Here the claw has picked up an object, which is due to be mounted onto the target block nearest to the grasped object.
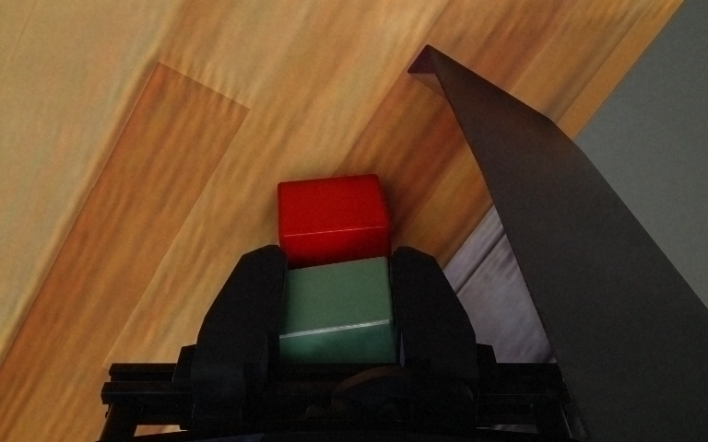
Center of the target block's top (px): (338, 274)
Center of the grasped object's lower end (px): (339, 309)
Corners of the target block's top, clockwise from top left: (277, 233), (391, 223), (394, 311), (288, 322)
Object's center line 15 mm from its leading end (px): (339, 344)
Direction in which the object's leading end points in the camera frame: [-0.02, -0.48, 0.88]
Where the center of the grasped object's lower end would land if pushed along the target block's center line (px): (336, 286)
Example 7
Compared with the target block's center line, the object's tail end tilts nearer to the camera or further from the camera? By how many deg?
Nearer, 3 degrees
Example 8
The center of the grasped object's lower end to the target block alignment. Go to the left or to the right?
Right
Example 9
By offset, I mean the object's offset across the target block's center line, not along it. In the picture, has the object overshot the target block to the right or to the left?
It has overshot to the left.
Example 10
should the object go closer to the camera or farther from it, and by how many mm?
closer to the camera, 4 mm
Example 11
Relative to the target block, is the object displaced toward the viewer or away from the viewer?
Away from the viewer
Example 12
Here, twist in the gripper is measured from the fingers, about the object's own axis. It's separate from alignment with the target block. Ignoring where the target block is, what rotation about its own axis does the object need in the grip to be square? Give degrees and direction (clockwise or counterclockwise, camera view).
9° clockwise
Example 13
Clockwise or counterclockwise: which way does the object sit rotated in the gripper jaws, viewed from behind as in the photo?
Counterclockwise
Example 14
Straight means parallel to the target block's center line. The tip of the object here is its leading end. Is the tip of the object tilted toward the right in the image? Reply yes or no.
yes
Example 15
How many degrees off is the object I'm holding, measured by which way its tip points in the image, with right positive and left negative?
4°
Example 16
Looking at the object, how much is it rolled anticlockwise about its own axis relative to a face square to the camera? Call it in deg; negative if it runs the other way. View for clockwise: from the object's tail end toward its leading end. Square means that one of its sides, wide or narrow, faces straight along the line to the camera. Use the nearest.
10
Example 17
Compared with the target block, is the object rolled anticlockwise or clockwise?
Anticlockwise
